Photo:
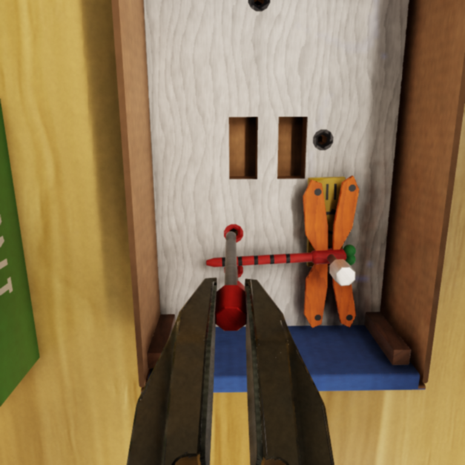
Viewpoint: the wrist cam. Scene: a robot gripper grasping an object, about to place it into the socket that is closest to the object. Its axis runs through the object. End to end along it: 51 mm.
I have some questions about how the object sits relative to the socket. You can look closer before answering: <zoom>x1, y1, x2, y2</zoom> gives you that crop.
<zoom>150, 150, 280, 280</zoom>
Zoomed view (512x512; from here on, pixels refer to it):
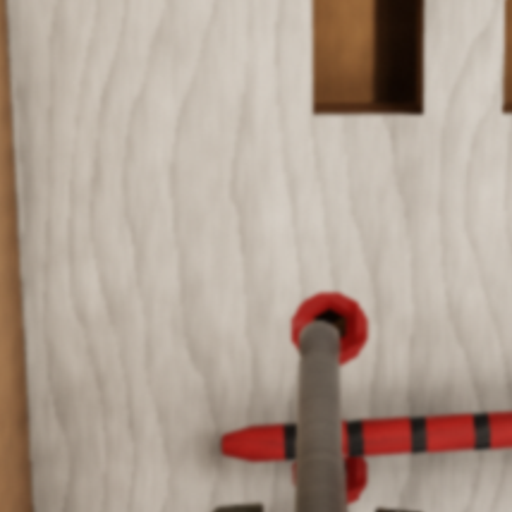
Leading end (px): (319, 326)
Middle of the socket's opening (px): (329, 329)
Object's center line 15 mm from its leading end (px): (319, 406)
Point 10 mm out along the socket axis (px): (331, 350)
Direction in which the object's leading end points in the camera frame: [0.00, -0.48, 0.88]

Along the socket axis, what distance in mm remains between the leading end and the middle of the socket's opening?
Can't tell exactly when looking along the axis: roughly 40 to 62 mm. A side view would settle it.
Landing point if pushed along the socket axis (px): (314, 226)
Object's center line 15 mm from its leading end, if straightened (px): (321, 369)

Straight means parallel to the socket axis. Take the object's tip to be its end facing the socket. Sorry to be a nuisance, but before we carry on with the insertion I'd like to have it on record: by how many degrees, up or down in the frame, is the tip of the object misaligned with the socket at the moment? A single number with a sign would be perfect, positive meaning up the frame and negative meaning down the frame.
+14°

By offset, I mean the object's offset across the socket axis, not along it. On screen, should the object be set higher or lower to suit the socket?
lower

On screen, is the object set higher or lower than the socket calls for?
higher

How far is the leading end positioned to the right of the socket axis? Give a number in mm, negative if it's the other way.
-2.0

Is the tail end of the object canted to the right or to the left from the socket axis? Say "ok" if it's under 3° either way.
ok
